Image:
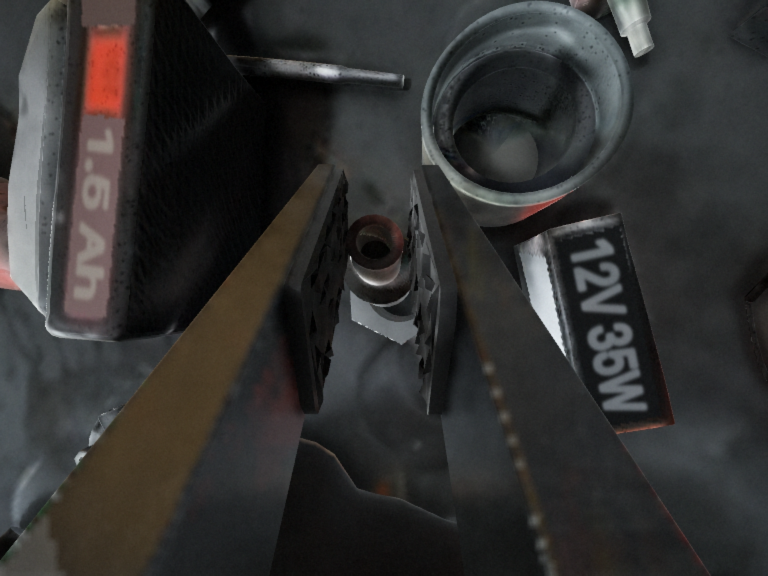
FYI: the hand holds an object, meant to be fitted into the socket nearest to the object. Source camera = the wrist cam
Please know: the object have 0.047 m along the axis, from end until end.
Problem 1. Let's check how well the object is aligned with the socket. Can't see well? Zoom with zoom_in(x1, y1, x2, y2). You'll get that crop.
zoom_in(320, 210, 480, 370)
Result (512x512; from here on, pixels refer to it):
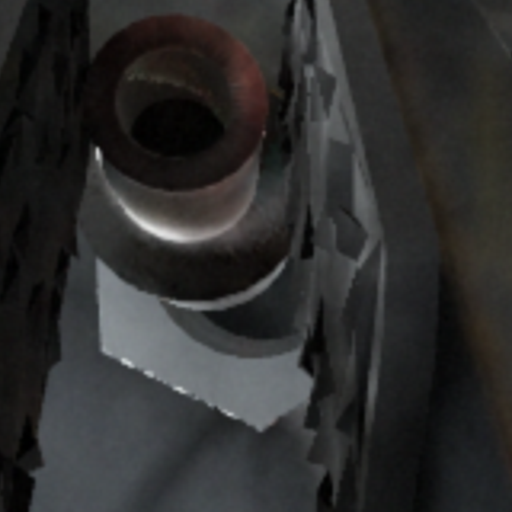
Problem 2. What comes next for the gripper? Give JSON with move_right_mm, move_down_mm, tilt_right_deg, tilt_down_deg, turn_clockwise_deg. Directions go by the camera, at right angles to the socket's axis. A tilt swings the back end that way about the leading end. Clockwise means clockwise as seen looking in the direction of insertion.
{"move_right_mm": 4.2, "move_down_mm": 3.6, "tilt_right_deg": -3, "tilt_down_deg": 8, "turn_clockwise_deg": 0}
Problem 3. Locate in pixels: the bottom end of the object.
[205, 219]
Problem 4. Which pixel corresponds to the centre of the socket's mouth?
[248, 252]
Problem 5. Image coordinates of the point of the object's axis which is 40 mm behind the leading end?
[180, 129]
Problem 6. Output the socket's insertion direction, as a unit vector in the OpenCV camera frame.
[0.09, 0.00, 1.00]
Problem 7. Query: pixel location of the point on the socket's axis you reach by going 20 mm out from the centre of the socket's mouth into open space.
[236, 253]
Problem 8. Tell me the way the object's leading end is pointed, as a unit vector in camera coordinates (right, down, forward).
[0.05, 0.14, 0.99]
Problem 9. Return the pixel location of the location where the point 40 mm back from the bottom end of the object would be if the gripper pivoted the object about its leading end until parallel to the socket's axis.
[154, 205]
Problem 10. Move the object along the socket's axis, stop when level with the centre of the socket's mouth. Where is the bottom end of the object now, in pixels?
[212, 221]
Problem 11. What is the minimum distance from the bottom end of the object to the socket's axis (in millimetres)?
5.5 mm
